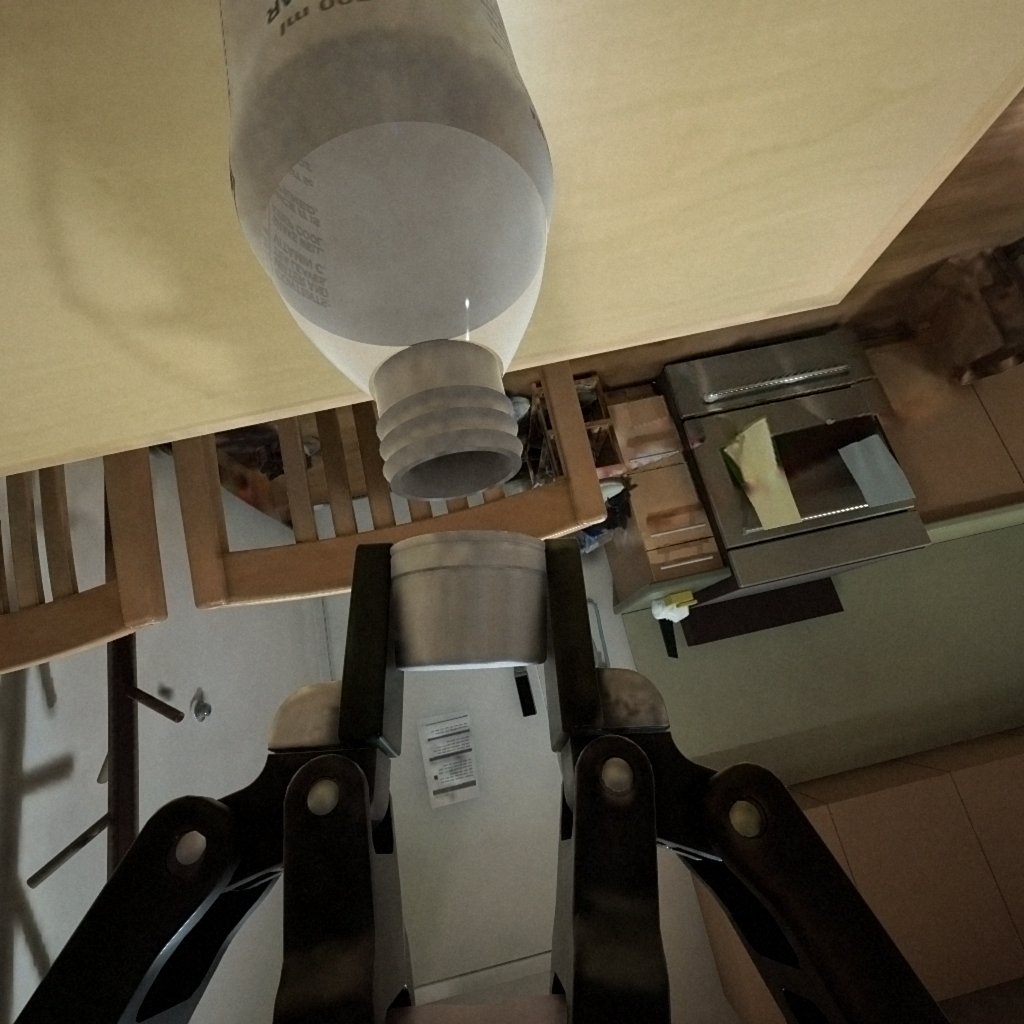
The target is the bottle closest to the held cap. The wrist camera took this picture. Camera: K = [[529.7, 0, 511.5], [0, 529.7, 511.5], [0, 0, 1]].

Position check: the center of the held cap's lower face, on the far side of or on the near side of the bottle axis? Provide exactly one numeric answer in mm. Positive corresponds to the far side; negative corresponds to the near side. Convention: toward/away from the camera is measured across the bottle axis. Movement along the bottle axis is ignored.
14
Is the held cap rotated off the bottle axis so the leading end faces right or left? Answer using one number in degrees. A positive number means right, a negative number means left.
10
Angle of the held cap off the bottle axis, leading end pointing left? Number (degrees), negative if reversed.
-10
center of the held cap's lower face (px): (469, 550)
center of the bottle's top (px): (457, 476)
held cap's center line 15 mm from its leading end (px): (471, 624)
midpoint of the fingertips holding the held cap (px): (470, 560)
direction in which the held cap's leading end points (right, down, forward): [-0.05, -0.95, 0.30]
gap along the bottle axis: 11 mm
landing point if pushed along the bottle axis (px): (459, 501)
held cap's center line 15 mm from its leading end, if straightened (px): (483, 622)
